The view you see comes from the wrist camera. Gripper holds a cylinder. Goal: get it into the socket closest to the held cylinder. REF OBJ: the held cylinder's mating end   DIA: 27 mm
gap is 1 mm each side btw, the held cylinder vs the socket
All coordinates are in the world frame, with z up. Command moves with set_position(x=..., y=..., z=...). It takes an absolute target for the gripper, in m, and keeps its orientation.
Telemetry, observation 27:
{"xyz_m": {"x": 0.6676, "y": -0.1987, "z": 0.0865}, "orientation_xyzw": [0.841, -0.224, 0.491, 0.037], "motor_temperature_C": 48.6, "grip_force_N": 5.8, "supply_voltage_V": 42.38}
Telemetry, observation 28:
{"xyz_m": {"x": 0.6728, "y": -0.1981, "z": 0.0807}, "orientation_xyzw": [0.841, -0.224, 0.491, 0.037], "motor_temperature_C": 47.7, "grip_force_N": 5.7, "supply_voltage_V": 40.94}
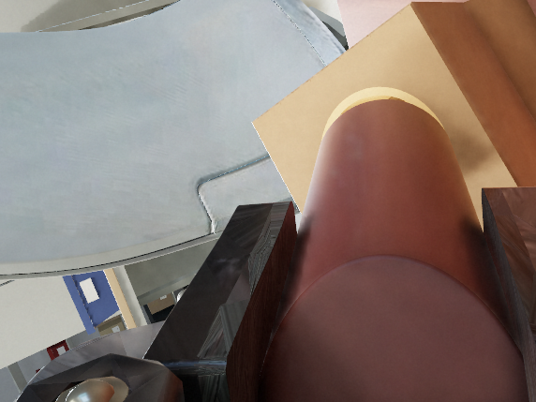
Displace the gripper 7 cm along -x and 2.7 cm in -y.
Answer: set_position(x=0.6028, y=-0.2251, z=0.0807)
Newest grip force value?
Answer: 5.7 N
